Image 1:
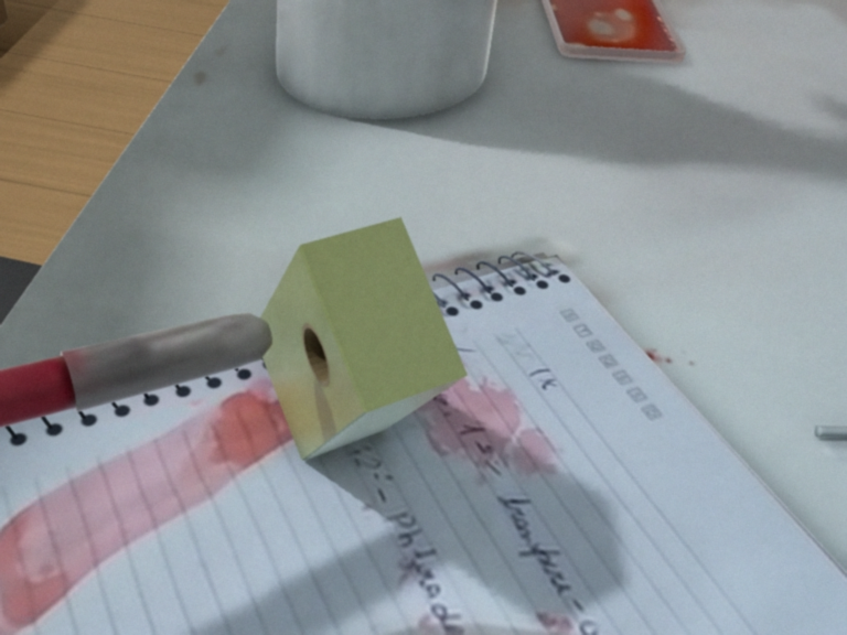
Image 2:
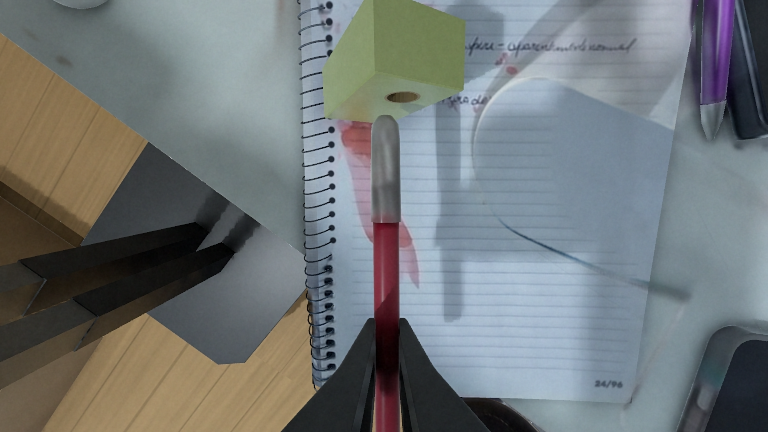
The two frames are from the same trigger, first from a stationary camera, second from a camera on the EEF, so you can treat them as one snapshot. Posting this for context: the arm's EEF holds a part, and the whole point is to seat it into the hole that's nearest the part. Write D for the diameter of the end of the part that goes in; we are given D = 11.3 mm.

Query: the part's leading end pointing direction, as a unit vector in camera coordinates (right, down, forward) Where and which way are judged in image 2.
[-0.01, -1.00, -0.06]
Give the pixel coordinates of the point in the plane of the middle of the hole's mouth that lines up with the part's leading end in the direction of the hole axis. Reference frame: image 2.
[384, 94]
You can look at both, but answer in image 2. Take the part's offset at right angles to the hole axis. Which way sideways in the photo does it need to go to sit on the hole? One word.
right
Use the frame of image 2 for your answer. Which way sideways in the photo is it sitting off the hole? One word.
left
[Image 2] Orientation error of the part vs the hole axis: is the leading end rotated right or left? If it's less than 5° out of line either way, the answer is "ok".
ok
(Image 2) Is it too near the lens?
Yes
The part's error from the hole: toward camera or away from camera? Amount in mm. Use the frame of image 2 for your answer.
Toward camera, 3.9 mm.
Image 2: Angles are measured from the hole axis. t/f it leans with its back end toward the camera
true
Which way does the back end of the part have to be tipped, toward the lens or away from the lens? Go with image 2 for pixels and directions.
Away from the lens
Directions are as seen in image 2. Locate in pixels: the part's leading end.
[385, 115]
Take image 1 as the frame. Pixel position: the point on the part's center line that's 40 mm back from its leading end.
[72, 381]
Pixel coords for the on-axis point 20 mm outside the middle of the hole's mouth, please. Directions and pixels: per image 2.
[402, 149]
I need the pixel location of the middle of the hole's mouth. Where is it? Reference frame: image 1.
[315, 355]
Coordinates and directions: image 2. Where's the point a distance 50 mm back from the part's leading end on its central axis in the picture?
[386, 245]
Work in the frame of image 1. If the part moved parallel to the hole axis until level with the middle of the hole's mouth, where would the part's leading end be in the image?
[302, 322]
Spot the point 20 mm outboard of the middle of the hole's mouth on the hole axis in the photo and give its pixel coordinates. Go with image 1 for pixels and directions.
[225, 385]
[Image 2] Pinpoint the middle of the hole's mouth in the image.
[402, 97]
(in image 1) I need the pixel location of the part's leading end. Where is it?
[269, 332]
